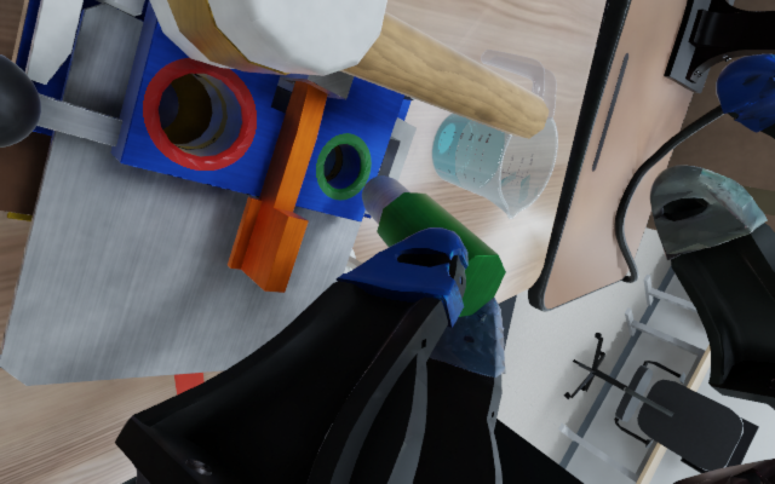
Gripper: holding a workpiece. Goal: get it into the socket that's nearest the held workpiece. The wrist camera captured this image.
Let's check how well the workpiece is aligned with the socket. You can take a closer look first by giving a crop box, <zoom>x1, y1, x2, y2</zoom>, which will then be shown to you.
<zoom>320, 50, 530, 260</zoom>
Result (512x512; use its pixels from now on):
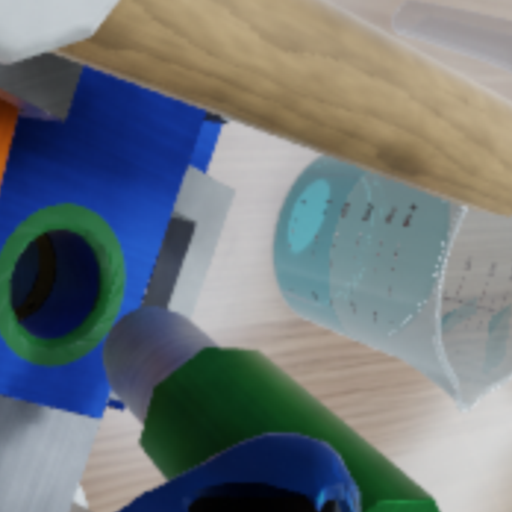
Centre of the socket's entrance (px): [61, 287]
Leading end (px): [141, 346]
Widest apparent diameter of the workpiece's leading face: 92 px
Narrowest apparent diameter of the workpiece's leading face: 73 px
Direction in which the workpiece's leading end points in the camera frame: [-0.45, -0.52, 0.73]
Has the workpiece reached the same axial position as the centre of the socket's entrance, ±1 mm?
No
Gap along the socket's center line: 13 mm
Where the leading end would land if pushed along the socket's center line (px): [95, 328]
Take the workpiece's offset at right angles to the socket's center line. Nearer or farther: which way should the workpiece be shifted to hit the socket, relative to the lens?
Nearer
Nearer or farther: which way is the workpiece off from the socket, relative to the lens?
Farther
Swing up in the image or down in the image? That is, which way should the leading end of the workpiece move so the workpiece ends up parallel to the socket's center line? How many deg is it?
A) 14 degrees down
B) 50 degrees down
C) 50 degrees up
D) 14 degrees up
A
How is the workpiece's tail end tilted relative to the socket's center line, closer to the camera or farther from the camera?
Closer
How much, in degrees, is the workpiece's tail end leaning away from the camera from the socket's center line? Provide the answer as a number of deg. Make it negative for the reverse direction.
-8
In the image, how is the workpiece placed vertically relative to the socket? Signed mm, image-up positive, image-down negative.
-5 mm
